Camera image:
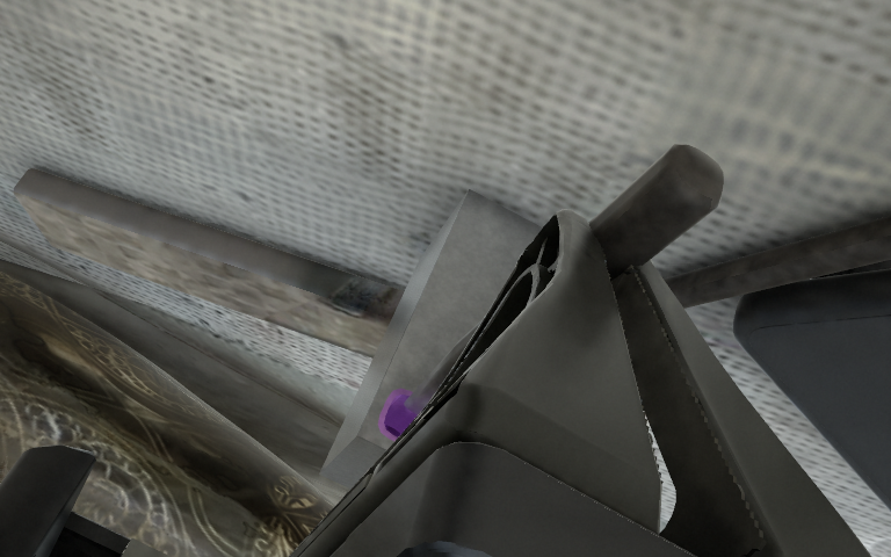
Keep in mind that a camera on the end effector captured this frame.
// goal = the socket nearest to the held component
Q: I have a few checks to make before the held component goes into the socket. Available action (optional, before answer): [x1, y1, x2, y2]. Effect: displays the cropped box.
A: [330, 350, 450, 470]
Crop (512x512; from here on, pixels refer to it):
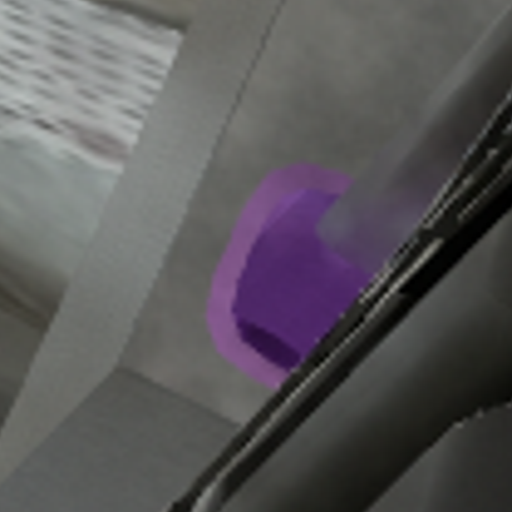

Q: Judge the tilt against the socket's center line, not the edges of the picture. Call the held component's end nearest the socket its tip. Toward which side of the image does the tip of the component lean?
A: Left

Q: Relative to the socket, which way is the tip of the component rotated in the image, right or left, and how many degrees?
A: Left, 8 degrees

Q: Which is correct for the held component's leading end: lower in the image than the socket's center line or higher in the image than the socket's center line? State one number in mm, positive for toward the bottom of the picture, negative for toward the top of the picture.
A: -1.4

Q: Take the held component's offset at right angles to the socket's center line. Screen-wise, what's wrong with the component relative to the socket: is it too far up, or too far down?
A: It's too far up on the screen.

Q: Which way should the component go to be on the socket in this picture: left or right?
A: left

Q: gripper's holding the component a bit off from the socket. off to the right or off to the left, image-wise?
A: to the right
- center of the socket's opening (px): (334,292)
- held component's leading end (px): (374,254)
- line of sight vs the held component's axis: 31 degrees
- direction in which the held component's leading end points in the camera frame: [-0.43, 0.46, 0.78]
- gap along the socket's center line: 2.6 mm
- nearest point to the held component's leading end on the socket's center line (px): (348,280)
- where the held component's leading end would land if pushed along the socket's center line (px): (360,267)
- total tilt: 10 degrees
